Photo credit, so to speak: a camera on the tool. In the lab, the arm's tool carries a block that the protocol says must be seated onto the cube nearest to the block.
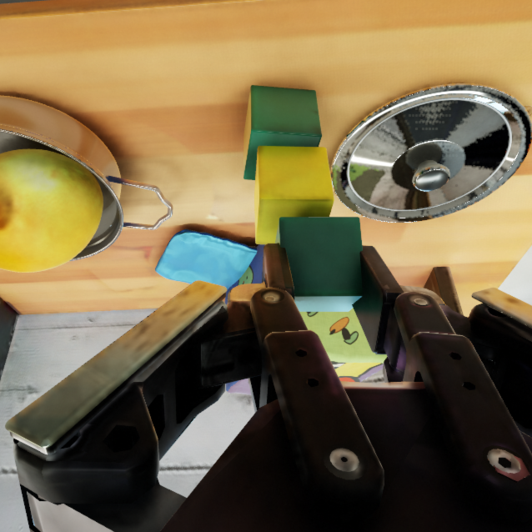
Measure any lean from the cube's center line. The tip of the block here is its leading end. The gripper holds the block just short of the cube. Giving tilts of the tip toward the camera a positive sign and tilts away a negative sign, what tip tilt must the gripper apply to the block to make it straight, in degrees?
-15°
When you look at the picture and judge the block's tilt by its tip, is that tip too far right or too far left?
The tip is too far right.
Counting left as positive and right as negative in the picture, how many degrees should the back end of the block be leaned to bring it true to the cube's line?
-3°
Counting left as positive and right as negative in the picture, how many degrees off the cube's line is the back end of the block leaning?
3°
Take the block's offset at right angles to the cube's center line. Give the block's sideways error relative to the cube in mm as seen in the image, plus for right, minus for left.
+8 mm
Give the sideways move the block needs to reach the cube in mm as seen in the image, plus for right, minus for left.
-8 mm
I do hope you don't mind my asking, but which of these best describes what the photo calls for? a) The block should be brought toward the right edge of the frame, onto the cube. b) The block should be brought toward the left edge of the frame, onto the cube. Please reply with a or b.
b
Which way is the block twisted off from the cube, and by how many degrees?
Counterclockwise, 3°
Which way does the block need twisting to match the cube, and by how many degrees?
Clockwise, 3°
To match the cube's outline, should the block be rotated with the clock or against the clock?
with
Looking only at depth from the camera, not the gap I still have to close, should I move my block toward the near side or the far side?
Toward the far side.
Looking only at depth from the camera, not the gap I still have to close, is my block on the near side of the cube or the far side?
It's on the near side.
